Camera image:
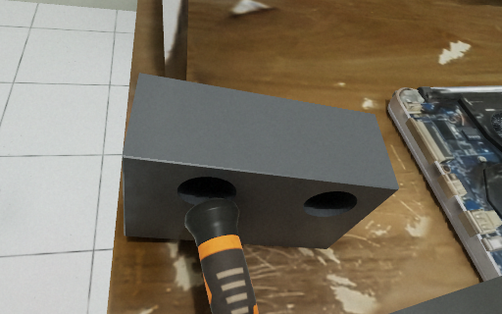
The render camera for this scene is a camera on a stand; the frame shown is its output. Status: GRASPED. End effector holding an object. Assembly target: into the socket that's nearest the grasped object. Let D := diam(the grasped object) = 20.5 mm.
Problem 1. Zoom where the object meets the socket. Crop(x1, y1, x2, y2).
crop(120, 114, 320, 314)
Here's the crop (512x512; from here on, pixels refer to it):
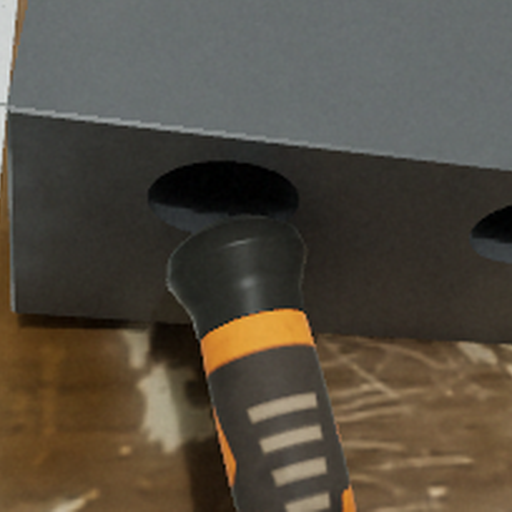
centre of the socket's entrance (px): (224, 201)
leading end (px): (227, 225)
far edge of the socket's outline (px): (223, 236)
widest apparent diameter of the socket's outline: 152 px
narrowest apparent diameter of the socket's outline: 75 px
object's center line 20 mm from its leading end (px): (259, 356)
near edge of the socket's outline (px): (225, 160)
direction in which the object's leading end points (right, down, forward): [-0.28, -0.84, 0.46]
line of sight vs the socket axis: 60 degrees
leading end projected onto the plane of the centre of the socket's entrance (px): (228, 218)
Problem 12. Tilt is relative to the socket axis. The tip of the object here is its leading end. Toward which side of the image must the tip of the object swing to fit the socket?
Right
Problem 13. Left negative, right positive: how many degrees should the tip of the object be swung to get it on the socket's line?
14°
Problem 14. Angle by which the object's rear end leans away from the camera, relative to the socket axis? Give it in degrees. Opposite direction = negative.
5
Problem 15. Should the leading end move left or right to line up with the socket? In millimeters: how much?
left, 0.7 mm
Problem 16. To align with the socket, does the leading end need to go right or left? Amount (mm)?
left, 0.7 mm
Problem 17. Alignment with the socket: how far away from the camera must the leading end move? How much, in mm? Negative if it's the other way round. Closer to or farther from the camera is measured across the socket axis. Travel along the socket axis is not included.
-5.0
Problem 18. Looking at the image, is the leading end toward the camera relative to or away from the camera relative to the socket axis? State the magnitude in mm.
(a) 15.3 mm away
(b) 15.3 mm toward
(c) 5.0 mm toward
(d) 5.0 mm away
d
